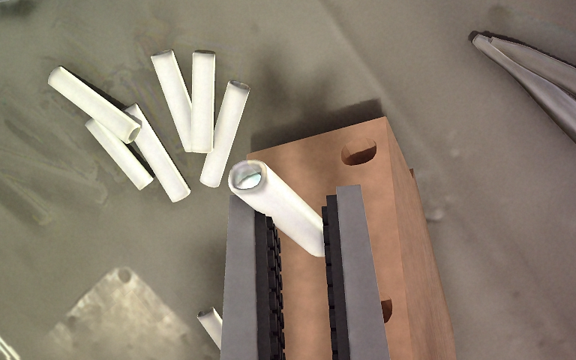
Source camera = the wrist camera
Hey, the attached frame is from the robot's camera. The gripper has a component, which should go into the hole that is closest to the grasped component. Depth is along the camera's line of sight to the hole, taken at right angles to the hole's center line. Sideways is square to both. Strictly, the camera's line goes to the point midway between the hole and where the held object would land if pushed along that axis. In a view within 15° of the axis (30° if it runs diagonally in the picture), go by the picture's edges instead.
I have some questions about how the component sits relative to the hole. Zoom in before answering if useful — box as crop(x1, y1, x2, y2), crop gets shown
crop(190, 90, 460, 360)
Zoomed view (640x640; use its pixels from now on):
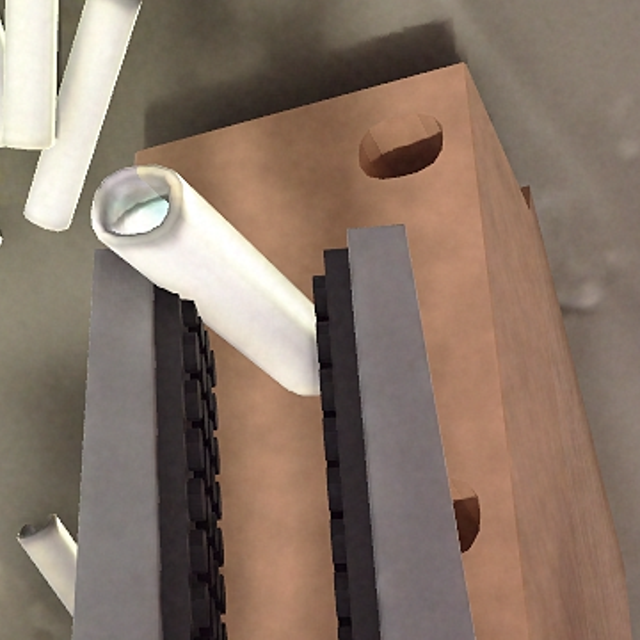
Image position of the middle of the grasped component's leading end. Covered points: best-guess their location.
[318, 364]
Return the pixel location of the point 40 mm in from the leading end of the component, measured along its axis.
[136, 204]
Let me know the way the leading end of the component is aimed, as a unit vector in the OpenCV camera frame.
[0.37, 0.37, 0.85]
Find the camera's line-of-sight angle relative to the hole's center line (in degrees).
32°
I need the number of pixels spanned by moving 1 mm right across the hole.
9.7
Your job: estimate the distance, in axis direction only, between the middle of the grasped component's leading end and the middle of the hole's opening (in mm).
27 mm
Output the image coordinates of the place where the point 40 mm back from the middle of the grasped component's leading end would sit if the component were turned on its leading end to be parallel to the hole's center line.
[135, 91]
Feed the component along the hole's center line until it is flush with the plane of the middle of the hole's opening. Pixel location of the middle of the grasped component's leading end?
[406, 495]
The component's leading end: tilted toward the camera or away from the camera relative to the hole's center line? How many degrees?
away, 13°
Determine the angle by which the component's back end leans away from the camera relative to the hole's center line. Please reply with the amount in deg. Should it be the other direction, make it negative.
-13
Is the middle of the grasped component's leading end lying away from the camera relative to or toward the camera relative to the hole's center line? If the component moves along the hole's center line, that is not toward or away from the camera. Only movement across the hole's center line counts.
away
